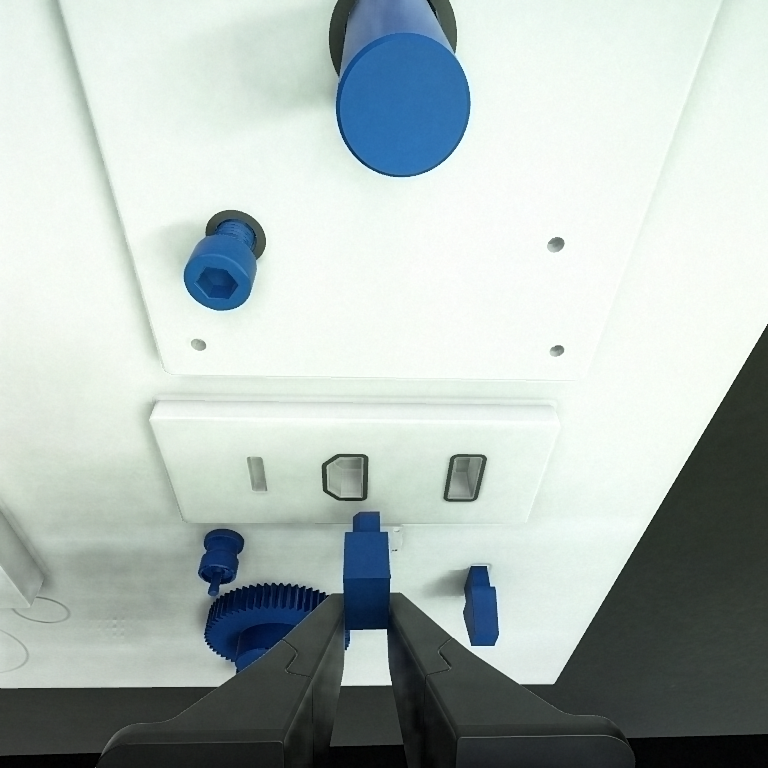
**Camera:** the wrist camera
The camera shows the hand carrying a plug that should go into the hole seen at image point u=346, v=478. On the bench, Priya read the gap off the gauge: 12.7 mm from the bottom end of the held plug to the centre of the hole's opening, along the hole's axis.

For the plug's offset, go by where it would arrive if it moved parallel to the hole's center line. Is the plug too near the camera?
No
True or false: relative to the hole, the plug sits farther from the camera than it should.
True
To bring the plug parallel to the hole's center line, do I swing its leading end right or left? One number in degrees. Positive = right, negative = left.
0
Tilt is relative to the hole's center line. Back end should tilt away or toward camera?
away
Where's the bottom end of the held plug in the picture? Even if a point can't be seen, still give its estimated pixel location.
(366, 531)
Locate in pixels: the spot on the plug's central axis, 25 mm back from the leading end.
(366, 601)
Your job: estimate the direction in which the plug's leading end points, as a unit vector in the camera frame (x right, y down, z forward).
[-0.03, -0.52, 0.85]
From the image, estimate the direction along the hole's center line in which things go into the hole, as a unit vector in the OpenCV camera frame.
[-0.02, -0.66, 0.75]
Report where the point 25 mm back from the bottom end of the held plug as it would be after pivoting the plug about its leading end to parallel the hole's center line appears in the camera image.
(366, 610)
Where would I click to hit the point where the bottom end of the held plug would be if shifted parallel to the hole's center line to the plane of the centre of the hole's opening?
(366, 497)
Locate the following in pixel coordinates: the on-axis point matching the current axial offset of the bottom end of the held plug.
(344, 512)
